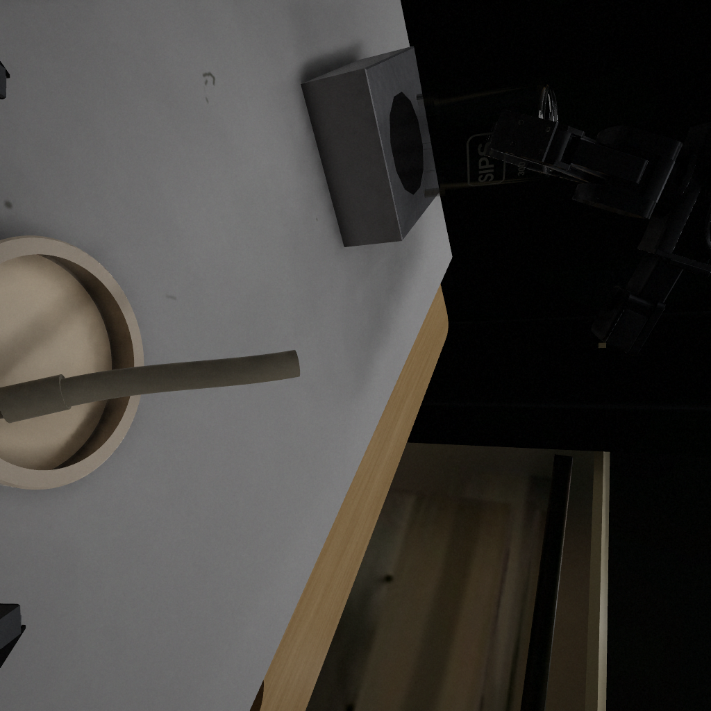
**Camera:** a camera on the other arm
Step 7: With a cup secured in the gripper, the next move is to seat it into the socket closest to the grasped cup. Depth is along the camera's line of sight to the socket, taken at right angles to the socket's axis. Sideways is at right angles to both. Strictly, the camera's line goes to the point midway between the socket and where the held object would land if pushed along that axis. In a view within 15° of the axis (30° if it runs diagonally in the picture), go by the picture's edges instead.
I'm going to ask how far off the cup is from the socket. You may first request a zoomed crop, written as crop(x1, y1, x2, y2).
crop(340, 60, 540, 260)
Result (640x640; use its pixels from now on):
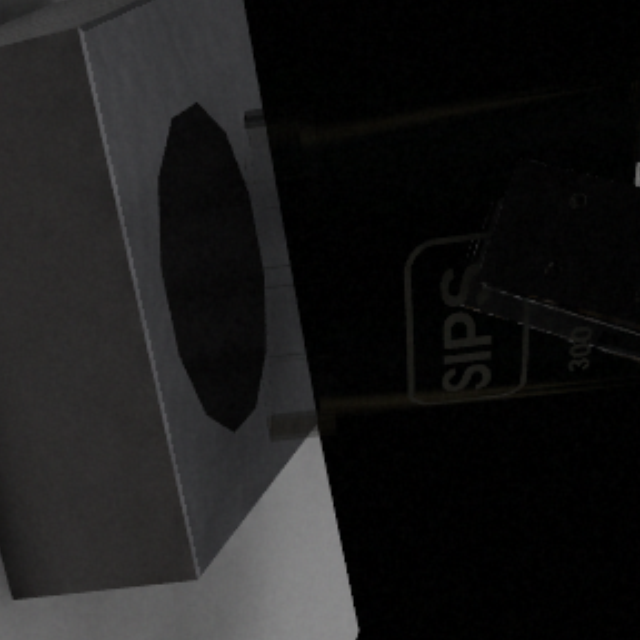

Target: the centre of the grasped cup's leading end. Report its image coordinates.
(257, 280)

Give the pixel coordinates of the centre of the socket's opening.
(216, 271)

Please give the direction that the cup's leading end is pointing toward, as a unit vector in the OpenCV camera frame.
[-0.98, 0.07, 0.16]

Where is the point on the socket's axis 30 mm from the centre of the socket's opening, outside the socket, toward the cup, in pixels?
(333, 249)

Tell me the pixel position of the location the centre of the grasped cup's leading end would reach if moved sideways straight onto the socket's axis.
(257, 263)

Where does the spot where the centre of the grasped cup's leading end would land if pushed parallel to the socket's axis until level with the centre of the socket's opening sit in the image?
(216, 287)

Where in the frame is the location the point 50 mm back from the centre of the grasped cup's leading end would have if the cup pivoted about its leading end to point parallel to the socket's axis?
(462, 243)

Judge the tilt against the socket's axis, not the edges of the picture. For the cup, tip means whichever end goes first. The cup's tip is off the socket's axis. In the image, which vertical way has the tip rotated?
Up

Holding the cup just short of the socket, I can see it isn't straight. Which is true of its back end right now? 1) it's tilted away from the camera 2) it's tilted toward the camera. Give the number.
1

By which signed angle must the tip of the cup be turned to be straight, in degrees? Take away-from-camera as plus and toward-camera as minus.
+16°

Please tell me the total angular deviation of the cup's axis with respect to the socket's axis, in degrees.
16°
